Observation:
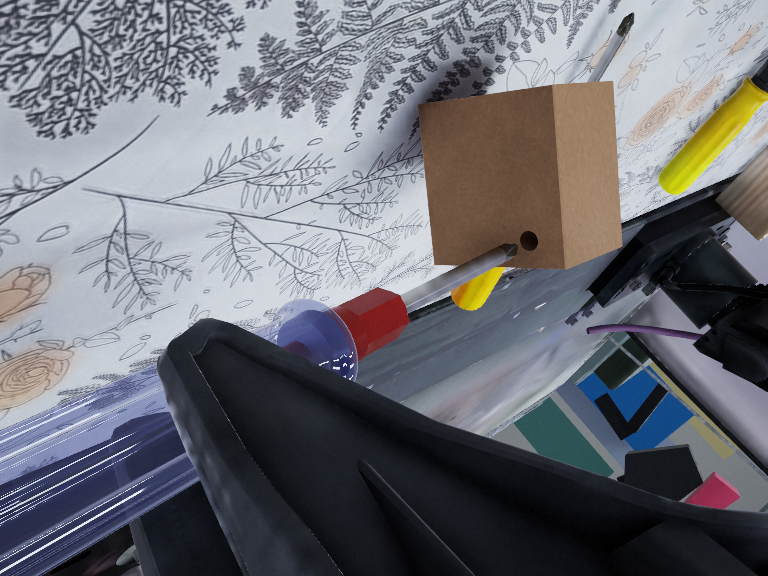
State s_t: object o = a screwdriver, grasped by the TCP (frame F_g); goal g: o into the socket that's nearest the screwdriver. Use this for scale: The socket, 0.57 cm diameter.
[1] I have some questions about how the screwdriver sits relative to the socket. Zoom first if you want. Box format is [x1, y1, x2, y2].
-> [460, 210, 560, 310]
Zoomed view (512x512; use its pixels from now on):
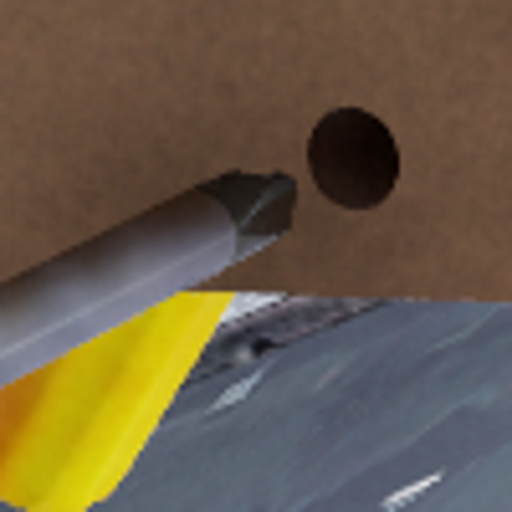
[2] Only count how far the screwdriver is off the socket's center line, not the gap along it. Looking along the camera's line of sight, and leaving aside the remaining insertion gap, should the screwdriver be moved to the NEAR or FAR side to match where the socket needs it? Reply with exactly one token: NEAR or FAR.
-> NEAR
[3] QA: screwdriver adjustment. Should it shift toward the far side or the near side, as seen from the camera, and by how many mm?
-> Near side, 1.8 mm
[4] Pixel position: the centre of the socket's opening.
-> (353, 158)
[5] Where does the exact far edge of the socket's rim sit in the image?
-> (310, 173)
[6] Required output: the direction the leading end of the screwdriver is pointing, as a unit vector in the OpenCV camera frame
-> [0.61, -0.29, 0.74]
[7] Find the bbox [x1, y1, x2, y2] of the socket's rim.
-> [307, 106, 399, 210]
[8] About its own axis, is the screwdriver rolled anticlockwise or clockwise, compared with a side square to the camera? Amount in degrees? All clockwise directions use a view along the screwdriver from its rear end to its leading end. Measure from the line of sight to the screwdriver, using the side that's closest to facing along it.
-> clockwise, 24°
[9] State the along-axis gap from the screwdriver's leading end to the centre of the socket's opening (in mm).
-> 3.8 mm
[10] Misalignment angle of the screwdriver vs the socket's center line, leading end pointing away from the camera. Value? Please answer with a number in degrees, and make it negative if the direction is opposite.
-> 2
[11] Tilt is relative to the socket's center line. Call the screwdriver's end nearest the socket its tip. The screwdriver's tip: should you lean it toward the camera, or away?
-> toward
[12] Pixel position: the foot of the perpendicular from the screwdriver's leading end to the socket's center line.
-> (314, 171)
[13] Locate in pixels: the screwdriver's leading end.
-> (289, 186)
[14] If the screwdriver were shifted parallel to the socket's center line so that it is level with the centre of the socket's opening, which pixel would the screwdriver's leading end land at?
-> (327, 173)
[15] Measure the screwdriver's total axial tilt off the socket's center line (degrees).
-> 5°
